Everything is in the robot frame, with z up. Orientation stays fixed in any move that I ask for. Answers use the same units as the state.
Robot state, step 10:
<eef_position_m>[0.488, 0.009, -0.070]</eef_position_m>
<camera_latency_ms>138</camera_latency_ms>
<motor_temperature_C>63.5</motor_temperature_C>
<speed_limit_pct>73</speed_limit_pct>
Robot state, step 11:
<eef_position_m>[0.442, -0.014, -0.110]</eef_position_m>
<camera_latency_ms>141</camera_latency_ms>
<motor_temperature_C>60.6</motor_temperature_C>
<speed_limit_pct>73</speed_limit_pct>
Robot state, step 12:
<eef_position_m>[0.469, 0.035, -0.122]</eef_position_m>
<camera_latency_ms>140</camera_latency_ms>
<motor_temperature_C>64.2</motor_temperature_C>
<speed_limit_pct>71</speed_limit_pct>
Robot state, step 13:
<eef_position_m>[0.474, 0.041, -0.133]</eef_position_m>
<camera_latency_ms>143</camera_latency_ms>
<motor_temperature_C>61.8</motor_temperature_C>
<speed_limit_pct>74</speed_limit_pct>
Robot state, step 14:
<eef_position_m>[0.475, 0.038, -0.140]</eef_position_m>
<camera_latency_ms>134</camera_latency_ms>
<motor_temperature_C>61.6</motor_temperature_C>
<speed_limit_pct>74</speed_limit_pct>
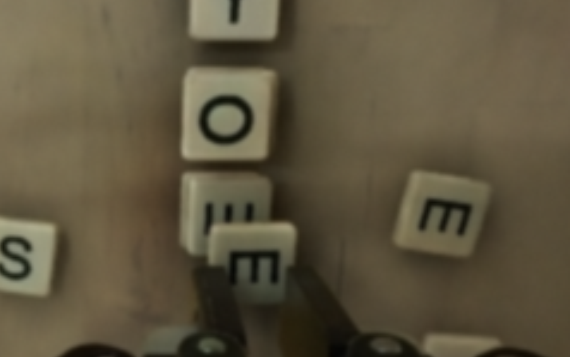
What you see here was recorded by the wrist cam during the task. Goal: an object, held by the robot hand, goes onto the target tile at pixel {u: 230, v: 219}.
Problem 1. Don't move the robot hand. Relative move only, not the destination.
[0.000, 0.000, 0.000]
